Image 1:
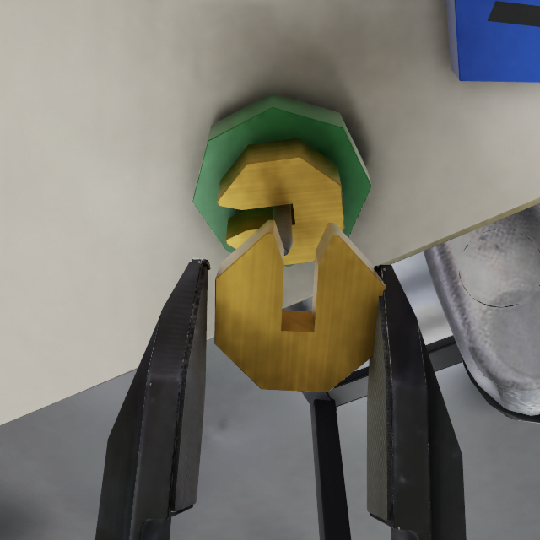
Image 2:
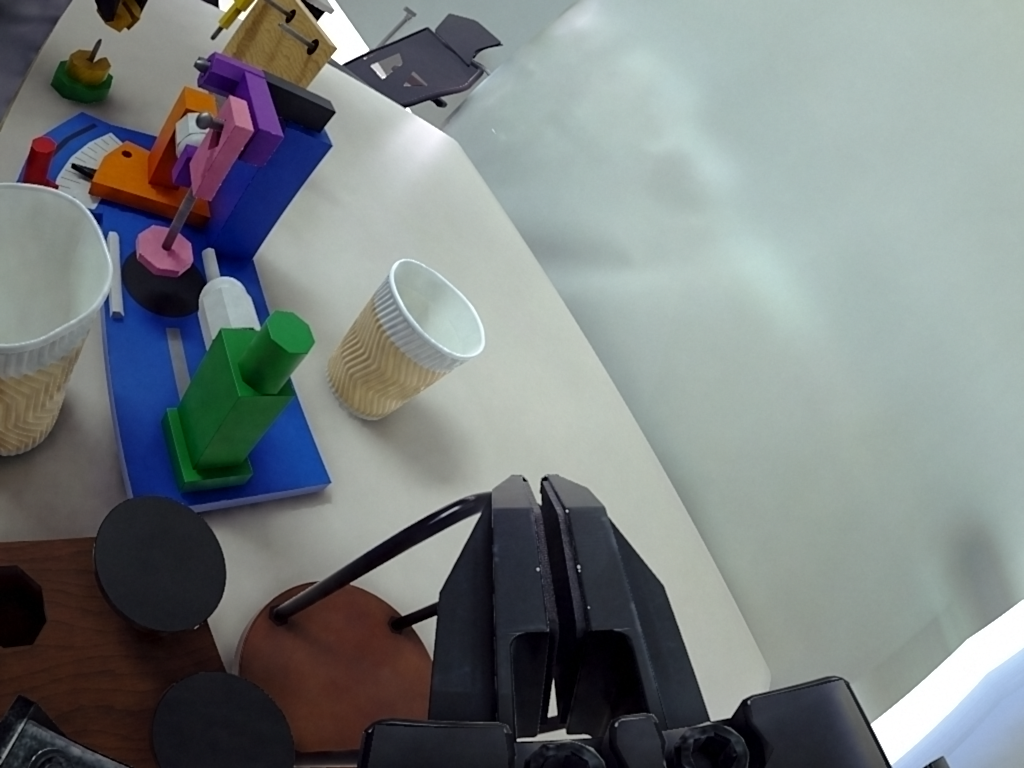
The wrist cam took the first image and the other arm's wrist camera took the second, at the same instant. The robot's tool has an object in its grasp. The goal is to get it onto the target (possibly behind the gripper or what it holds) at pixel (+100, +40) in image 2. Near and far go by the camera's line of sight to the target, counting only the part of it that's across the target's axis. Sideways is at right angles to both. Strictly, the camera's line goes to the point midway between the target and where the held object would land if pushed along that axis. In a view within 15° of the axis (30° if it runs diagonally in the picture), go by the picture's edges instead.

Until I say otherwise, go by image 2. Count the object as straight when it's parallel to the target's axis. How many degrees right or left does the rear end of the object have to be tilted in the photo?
18° left.

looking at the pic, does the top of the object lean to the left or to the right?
right

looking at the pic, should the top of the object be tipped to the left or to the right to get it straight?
left

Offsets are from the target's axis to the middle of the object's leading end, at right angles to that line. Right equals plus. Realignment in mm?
-1.0 mm

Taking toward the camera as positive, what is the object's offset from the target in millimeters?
3.8 mm
